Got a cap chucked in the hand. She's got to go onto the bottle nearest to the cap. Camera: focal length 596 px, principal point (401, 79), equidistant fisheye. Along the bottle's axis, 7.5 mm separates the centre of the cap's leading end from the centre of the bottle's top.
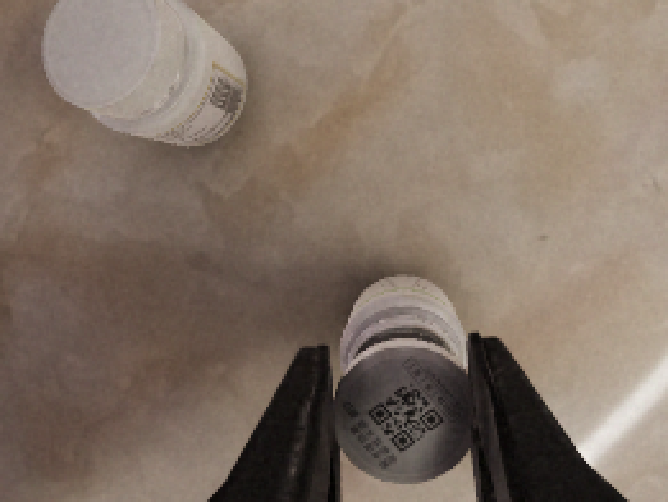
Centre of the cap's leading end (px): (405, 405)
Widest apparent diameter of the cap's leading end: 140 px
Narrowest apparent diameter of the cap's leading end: 131 px
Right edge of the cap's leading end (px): (475, 402)
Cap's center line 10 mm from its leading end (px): (405, 415)
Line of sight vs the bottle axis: 18 degrees
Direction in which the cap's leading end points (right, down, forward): [0.00, 0.36, 0.93]
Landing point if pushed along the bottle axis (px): (405, 392)
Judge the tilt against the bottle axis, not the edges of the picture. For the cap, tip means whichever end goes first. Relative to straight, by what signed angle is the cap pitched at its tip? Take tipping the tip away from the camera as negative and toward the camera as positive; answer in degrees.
-10°
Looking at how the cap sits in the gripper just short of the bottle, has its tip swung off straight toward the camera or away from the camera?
Its tip has swung 10° away from the camera.
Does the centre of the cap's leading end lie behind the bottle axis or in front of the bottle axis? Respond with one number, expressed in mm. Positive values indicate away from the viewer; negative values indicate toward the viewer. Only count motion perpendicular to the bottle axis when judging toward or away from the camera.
3.1
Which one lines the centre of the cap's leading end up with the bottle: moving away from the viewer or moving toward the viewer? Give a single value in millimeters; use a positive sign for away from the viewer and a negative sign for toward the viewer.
-3.1
